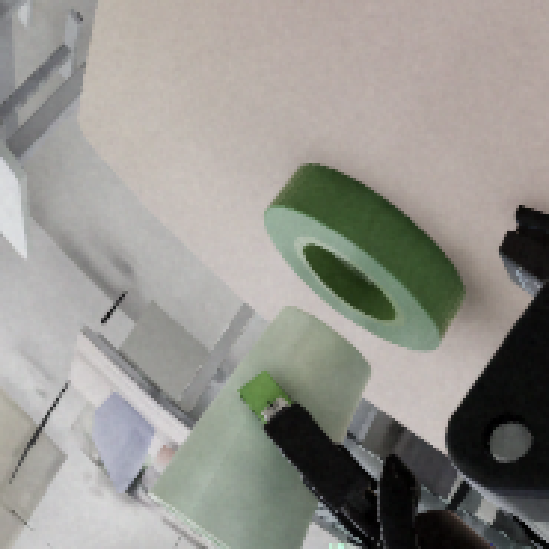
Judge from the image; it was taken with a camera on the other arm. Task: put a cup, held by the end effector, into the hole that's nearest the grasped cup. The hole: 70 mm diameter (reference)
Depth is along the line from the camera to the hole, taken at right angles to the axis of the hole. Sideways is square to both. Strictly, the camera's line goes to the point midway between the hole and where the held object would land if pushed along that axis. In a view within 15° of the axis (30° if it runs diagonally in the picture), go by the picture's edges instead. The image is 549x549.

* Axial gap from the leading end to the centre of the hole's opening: 38 mm
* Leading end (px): [327, 339]
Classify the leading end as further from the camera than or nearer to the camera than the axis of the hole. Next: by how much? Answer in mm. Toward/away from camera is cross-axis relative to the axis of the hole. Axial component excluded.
Can't tell exactly from this view: probably between 2 mm further and 28 mm further. I'd look again from closer, or from another side.
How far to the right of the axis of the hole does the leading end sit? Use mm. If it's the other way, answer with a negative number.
7
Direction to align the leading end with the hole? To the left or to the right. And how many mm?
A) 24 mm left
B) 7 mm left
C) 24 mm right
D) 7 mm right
B
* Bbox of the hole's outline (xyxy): [303, 244, 395, 321]
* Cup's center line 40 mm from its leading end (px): [299, 388]
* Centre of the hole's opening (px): [348, 284]
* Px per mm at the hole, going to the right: 1.7
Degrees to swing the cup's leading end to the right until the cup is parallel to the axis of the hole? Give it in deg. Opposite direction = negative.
1
